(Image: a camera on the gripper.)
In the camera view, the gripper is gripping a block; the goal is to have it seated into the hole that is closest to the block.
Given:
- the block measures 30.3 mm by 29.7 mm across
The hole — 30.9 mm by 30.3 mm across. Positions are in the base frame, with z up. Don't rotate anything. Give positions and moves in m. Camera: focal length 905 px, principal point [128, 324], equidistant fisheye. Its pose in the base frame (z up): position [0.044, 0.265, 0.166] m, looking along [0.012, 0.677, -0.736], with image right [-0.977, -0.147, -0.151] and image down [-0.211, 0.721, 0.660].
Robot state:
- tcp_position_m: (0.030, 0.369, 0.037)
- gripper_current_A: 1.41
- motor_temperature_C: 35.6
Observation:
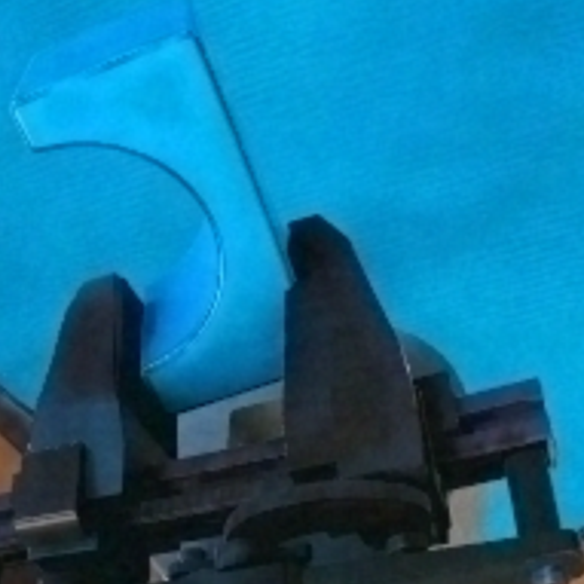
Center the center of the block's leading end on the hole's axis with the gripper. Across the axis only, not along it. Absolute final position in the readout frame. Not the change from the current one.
(0.031, 0.369, 0.035)
